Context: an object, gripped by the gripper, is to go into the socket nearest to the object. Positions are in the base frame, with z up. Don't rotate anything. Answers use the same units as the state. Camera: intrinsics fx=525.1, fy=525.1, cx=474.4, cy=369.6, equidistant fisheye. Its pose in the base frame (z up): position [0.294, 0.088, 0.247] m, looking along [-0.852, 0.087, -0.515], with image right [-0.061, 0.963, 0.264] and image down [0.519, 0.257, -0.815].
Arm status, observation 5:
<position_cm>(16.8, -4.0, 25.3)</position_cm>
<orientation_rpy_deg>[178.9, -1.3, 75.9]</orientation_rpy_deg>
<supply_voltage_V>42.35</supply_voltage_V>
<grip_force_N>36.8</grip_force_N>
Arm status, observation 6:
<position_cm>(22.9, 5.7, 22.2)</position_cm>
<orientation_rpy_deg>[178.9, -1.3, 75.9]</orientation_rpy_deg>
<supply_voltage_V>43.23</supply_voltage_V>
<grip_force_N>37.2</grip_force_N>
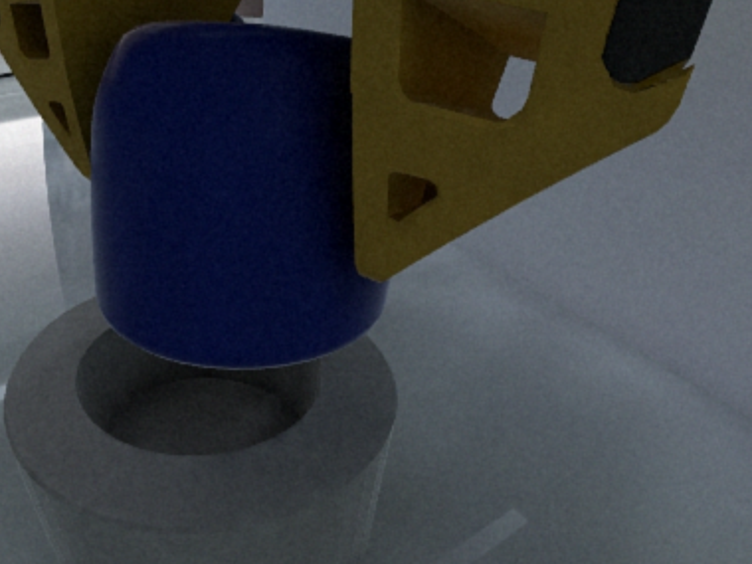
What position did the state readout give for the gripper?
(22.9, 5.7, 22.2)
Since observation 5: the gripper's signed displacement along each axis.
(6.1, 9.7, -3.1)
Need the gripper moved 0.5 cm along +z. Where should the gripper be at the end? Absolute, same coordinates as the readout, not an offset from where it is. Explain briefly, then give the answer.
Now at (22.9, 5.7, 22.2)
Move by (0.0, 0.0, 0.5)
x: 22.9 + 0.0 = 22.9
y: 5.7 + 0.0 = 5.7
z: 22.2 + 0.5 = 22.7
Answer: (22.9, 5.7, 22.7)
